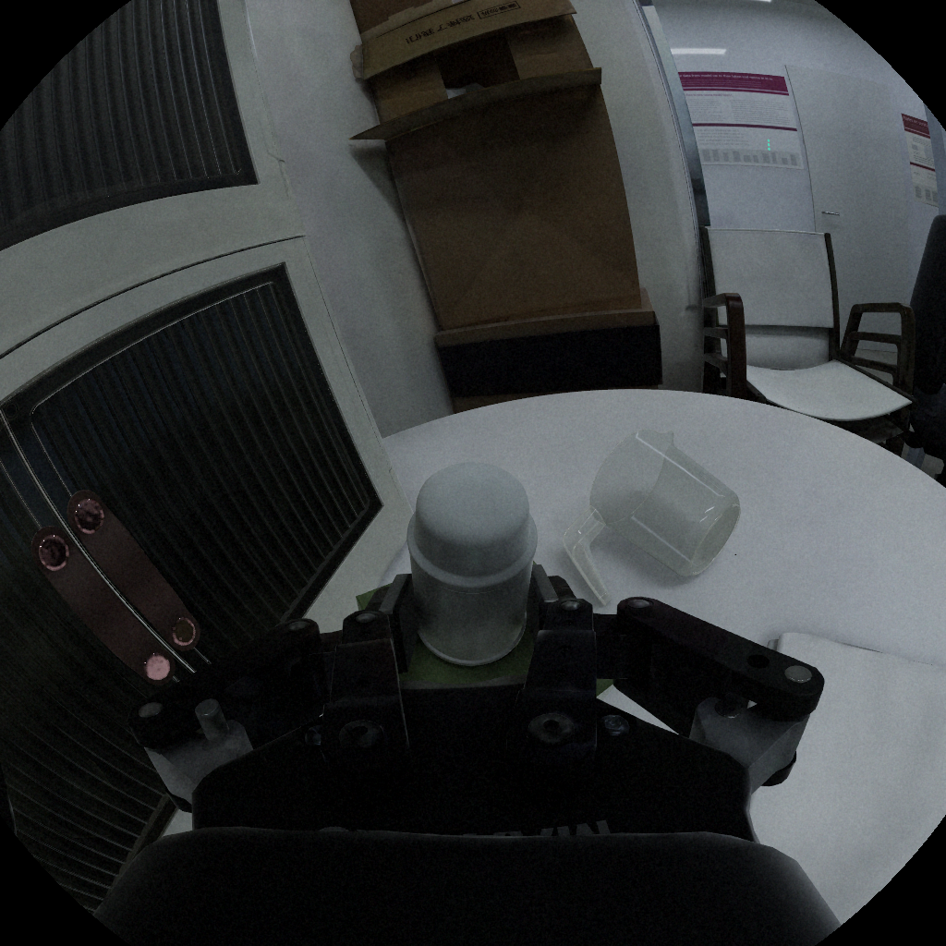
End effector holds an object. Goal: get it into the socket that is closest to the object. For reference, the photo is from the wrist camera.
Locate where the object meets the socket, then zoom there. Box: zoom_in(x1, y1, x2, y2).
zoom_in(250, 450, 610, 810)
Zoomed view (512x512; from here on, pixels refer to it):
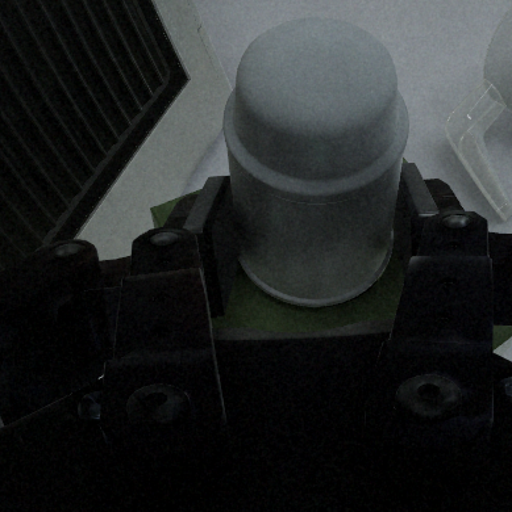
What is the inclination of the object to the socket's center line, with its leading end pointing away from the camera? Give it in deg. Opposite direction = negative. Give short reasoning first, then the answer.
Leading end at [313, 235]
50 mm back along its center line: [318, 128]
If it were straight, that would be at [333, 111]
The difference has a component of 17.7 px closer to the camera
At about 3.43 px/mm, that's 17.7 / 3.43 = 5.2 mm
Its tail end leans asin(5.2 / 50) = 6° that way, so its leading end points farther from the camera
Answer: 6
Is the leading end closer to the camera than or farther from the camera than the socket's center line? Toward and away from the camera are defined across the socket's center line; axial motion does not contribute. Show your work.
Leading end at [313, 235], socket at [313, 238]
Gap along the axis ≈ 5.0 mm
Pushed straight in, it lands at [312, 244]
Its miss has a component of 6.4 px closer to the camera
Scale that way ≈ 2.93 px/mm
Offset = 6.4 / 2.93 = 2.2 mm
Answer: Closer
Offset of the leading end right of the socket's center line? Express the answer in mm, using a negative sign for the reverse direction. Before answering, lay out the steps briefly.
Leading end at [313, 235], socket at [313, 238]
Gap along the axis ≈ 5.0 mm
Pushed straight in, it lands at [312, 244]
Its miss has a component of 0.4 px left
Scale that way ≈ 3.52 px/mm
Offset = 0.4 / 3.52 = 0.1 mm
Answer: -0.1
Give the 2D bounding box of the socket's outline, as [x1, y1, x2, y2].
[235, 177, 390, 307]
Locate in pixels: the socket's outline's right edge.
[390, 249]
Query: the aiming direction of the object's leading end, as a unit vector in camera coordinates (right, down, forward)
[-0.03, 0.73, 0.69]
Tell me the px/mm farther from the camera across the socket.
2.9
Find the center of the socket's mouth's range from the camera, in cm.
16.7 cm
